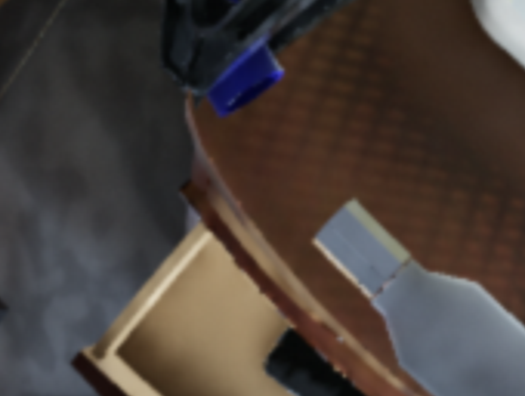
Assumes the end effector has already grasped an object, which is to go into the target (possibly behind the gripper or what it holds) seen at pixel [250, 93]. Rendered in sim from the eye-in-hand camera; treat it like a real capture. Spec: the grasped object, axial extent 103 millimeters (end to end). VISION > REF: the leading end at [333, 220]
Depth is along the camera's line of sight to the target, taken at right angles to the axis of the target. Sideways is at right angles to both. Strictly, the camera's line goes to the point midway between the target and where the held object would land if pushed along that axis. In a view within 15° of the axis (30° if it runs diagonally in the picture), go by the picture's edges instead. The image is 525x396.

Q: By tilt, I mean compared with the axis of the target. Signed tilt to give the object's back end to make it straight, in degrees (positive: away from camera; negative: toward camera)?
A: +10°
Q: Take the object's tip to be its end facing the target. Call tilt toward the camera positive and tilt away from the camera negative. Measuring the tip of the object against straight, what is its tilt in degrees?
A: -10°
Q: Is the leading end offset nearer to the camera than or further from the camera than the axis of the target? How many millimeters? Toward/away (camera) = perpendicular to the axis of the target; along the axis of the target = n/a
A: Unclear from this view: somewhere between 2.0 mm nearer and 16.0 mm further. I'd look again from closer, or from another side.
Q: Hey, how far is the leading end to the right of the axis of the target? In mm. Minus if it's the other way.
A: -0.2
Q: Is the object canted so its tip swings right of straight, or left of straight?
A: Left
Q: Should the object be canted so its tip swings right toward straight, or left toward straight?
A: Right
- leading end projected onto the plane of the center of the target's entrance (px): [250, 94]
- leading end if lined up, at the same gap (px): [334, 220]
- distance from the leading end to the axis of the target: 0.3 mm
